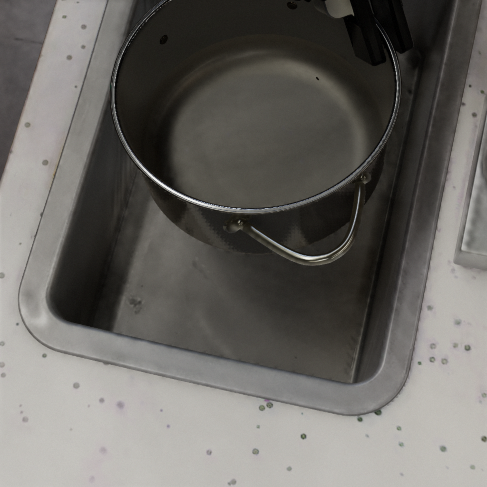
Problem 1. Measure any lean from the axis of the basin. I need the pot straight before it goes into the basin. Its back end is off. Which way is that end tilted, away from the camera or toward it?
Away from the camera.

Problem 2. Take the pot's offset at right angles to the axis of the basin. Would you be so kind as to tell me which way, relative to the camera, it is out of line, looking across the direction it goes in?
Toward the camera

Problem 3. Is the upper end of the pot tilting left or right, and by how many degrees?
Left, 3 degrees

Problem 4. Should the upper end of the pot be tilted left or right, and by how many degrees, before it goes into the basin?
Right, 3 degrees

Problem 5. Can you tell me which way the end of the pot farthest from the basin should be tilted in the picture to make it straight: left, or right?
Right

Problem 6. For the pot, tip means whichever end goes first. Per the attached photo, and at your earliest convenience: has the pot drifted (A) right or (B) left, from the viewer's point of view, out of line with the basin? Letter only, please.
A

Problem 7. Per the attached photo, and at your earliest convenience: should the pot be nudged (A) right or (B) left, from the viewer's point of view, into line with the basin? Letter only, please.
B

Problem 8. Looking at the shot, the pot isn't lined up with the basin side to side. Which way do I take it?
Left
